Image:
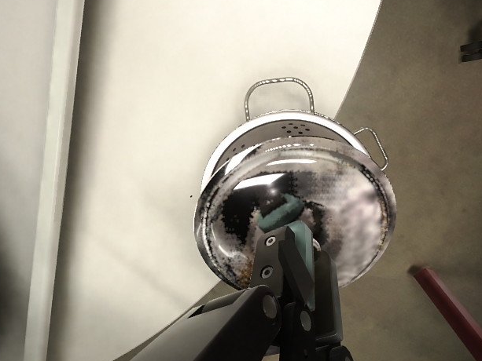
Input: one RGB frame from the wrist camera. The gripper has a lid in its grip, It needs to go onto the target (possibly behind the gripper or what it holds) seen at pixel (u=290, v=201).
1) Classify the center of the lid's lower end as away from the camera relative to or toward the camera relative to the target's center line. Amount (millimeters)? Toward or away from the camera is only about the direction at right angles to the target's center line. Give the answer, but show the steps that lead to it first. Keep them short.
Leading end at (296, 228), target at (290, 201)
Gap along the axis ≈ 23.6 mm
Pushed straight on, it lands at (293, 208)
Its miss has a component of 7.8 px away from the camera
Scale that way ≈ 1.69 px/mm
Offset = 7.8 / 1.69 = 4.6 mm
Final answer: Away, 4.6 mm
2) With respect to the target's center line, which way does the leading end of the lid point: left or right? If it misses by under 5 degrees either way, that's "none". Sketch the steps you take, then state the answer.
Leading end at (296, 228)
10 mm back along its center line: (299, 242)
If it were straight, that would be at (297, 238)
The difference has a component of 1.3 px right
At about 2.21 px/mm, that's 1.3 / 2.21 = 0.6 mm
Its back end leans asin(0.6 / 10) = 3° that way, so its leading end points left
Final answer: none
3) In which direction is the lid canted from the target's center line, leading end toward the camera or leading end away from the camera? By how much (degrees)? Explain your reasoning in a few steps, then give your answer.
Leading end at (296, 228)
10 mm back along its center line: (299, 242)
If it were straight, that would be at (297, 238)
The difference has a component of 4.6 px away from the camera
At about 2.02 px/mm, that's 4.6 / 2.02 = 2.3 mm
Its back end leans asin(2.3 / 10) = 13° that way, so its leading end points toward the camera
Final answer: Toward, 13 degrees
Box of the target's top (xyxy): [200, 111, 381, 280]
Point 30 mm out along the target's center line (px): (292, 225)
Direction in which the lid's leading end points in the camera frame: [-0.06, -0.42, 0.91]
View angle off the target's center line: 22 degrees
